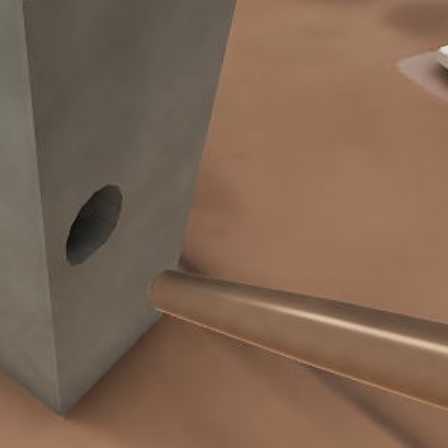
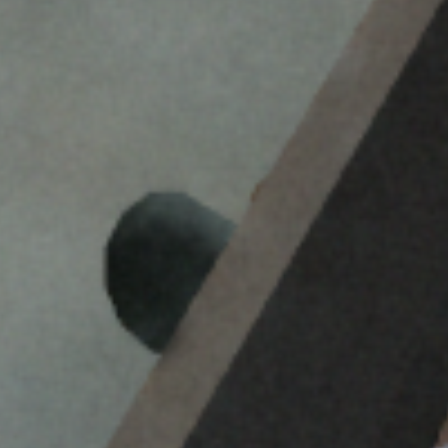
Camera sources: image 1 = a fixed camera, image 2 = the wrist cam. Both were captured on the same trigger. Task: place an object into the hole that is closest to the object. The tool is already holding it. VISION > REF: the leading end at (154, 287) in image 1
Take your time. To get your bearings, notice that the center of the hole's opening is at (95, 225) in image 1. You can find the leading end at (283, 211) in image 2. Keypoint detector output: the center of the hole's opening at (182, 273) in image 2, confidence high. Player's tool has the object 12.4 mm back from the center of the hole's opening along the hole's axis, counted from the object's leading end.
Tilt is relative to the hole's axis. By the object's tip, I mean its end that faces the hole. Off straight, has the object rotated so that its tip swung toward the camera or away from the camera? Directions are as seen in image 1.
Away from the camera
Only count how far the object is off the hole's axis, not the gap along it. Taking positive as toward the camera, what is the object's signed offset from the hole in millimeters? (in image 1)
-0.9 mm
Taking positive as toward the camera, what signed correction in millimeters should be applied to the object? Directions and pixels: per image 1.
+0.9 mm
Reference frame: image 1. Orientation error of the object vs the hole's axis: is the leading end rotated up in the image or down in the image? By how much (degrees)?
Down, 13 degrees
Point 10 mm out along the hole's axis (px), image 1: (152, 256)
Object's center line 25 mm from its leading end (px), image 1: (364, 343)
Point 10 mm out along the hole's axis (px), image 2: (229, 238)
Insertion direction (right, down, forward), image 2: [-0.33, 0.26, 0.91]
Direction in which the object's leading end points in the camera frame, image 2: [-0.15, 0.02, 0.99]
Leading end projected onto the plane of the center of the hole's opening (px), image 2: (222, 257)
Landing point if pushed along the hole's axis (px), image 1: (84, 247)
